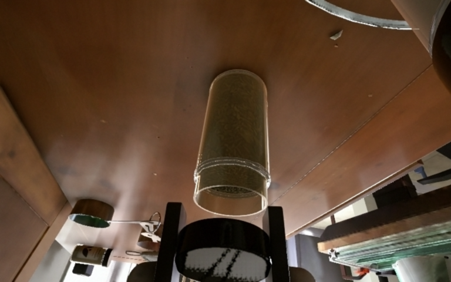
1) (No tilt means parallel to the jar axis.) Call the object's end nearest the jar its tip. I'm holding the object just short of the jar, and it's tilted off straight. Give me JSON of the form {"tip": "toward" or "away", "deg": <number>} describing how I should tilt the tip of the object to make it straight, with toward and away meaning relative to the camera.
{"tip": "toward", "deg": 10.7}
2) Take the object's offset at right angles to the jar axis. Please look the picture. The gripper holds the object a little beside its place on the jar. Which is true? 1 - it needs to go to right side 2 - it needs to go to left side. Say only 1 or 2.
1
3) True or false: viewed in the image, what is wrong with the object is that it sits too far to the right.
False
